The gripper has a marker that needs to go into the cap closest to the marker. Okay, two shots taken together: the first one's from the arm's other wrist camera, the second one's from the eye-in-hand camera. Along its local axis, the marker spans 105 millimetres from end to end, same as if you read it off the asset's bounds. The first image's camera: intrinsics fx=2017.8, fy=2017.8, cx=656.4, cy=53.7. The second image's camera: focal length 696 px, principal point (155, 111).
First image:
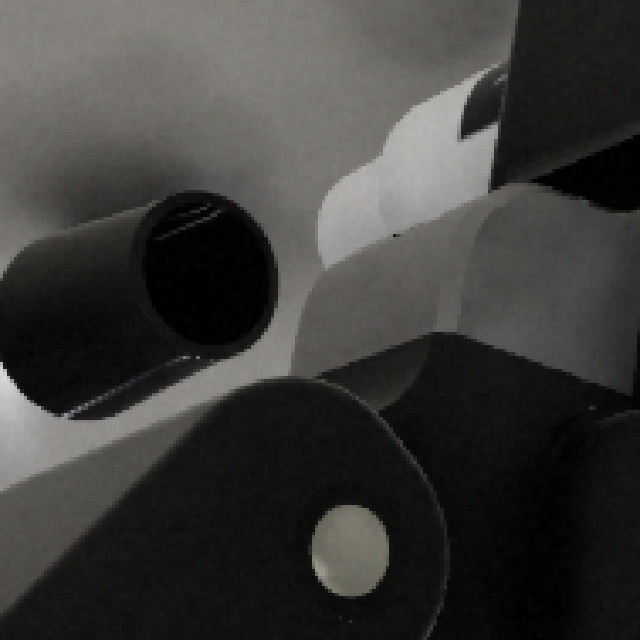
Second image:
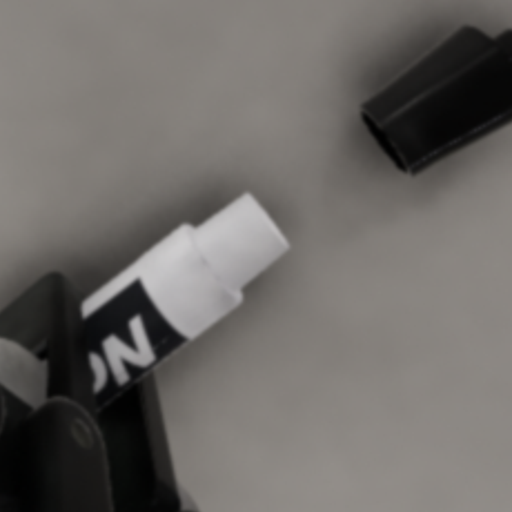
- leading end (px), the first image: (380, 241)
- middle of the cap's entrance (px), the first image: (208, 273)
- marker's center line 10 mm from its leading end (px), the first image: (450, 209)
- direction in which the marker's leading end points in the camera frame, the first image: [-0.65, 0.31, 0.70]
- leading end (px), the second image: (268, 220)
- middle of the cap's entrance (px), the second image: (383, 142)
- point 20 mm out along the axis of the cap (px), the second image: (289, 204)
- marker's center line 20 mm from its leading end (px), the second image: (179, 287)
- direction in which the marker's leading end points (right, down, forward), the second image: [0.78, -0.62, -0.11]
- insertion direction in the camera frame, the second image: [0.82, -0.57, -0.10]
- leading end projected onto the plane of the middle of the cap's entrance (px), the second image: (386, 141)
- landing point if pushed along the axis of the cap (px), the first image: (215, 305)
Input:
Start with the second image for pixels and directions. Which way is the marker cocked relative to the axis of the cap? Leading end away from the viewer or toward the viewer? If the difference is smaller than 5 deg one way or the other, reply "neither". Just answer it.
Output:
neither
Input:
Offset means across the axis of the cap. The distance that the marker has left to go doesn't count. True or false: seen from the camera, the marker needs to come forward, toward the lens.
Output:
False
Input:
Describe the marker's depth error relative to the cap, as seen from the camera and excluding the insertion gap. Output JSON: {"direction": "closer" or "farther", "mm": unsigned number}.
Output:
{"direction": "closer", "mm": 2.9}
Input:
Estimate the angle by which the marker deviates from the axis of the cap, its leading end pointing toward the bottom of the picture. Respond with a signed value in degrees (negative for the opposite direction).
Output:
-4
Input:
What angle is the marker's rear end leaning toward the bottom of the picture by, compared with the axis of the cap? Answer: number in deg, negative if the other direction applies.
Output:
4
